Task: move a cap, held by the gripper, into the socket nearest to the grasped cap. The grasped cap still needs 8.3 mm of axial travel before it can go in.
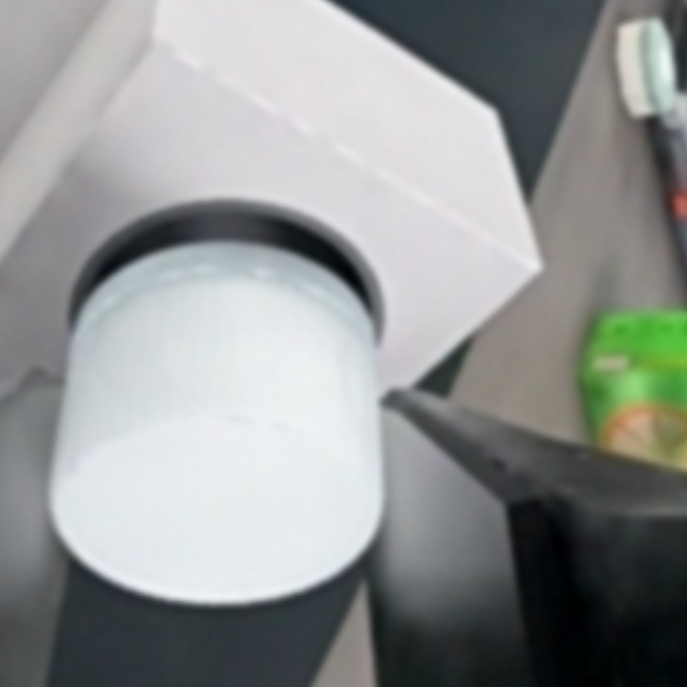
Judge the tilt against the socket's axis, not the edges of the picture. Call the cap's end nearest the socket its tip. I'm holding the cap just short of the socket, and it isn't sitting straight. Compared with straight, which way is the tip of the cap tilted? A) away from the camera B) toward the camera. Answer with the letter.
B
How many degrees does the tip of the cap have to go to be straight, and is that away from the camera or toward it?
2°, away from the camera
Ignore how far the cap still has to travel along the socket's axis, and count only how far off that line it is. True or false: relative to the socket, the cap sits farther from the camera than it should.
False
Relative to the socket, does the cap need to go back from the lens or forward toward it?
Back from the lens, 3 mm.
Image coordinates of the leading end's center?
(222, 358)
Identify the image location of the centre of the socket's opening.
(226, 326)
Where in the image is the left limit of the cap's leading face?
(68, 351)
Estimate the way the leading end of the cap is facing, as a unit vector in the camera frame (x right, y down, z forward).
[0.06, -0.66, 0.75]
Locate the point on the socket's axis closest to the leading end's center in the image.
(224, 380)
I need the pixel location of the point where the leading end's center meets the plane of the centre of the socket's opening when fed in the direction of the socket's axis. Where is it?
(225, 304)
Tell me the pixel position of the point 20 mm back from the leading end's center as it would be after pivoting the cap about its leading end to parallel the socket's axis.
(216, 512)
